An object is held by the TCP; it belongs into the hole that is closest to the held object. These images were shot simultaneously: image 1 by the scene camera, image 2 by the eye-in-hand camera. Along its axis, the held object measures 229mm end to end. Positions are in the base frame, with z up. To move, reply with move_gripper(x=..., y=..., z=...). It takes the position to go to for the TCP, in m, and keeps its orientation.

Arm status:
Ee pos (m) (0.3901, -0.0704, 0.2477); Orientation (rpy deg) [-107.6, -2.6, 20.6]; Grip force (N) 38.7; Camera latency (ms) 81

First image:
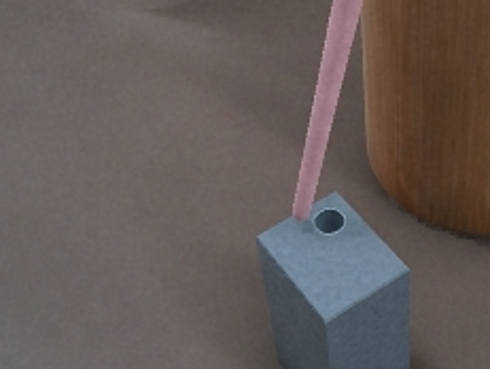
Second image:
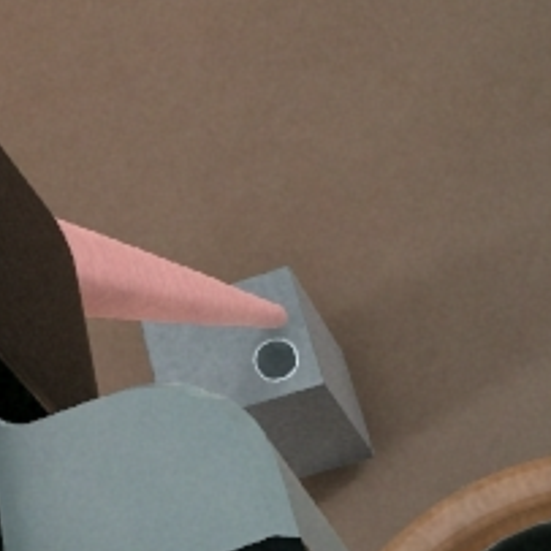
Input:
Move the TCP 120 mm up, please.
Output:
move_gripper(x=0.3901, y=-0.0704, z=0.3677)

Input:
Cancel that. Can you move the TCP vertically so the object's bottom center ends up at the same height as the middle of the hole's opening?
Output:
move_gripper(x=0.3901, y=-0.0704, z=0.2447)
